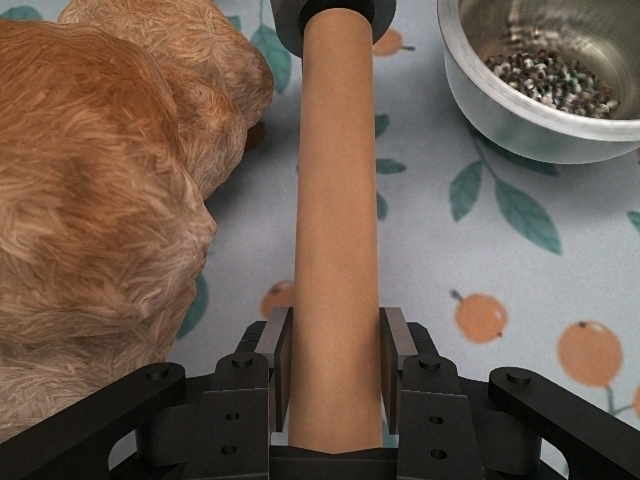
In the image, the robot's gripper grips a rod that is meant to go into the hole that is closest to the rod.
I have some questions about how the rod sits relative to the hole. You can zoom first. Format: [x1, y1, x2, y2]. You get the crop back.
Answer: [200, 0, 520, 320]
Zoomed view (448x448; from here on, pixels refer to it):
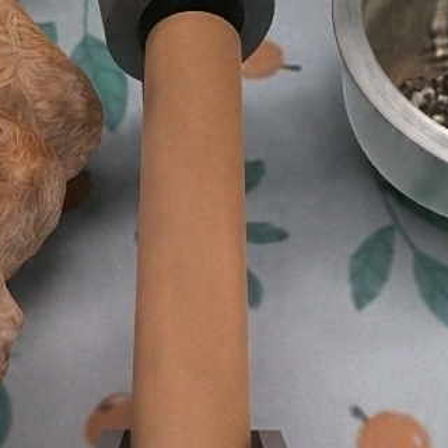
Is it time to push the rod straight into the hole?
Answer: Not yet. Tilt the rod's tail end 11° right, pivoting on its leading end. Move the rod 2.6 mm towards the camera. Then push it straight in.
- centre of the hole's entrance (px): (191, 27)
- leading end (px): (193, 46)
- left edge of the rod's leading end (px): (147, 54)
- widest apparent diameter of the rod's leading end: 96 px
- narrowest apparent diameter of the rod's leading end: 72 px
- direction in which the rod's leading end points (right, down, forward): [0.02, -0.93, 0.36]
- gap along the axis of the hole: 4.6 mm
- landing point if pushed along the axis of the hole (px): (190, 34)
